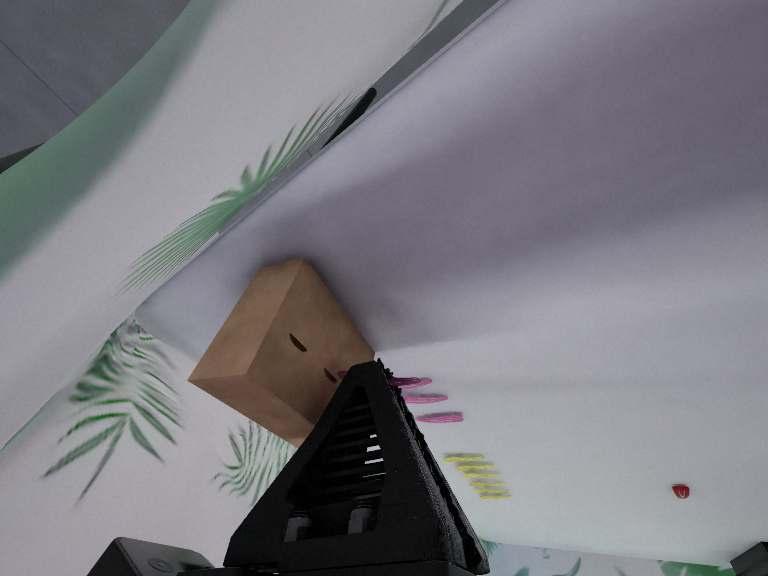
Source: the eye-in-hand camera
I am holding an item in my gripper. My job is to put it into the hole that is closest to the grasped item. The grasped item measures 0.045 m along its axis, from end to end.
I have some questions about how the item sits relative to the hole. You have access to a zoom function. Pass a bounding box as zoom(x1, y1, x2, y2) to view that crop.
zoom(280, 300, 410, 430)
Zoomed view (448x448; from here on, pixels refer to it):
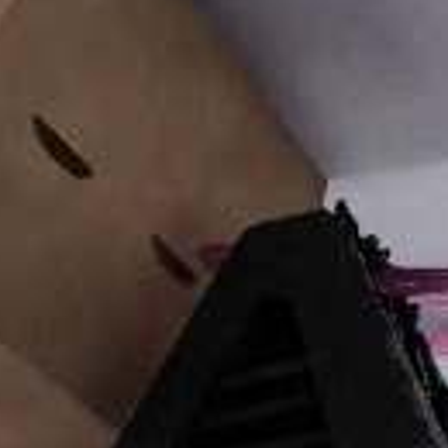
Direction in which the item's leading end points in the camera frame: [-0.88, 0.08, 0.47]
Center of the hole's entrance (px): (173, 264)
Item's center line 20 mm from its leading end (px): (317, 273)
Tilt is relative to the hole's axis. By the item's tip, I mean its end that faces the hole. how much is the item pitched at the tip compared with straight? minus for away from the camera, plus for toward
-5°
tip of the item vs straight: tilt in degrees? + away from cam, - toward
+5°
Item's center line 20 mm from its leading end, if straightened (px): (322, 254)
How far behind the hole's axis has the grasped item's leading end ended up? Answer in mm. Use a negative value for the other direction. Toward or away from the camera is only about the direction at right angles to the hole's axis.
1.9
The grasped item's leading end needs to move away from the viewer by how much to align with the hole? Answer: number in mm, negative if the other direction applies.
-1.9
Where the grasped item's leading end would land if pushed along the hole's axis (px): (180, 266)
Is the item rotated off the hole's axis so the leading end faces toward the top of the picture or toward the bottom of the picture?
Up
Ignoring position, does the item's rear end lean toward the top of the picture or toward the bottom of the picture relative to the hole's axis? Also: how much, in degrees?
7° down
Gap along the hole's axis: 3.9 mm
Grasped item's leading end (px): (202, 264)
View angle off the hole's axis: 57°
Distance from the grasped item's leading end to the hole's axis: 1.9 mm
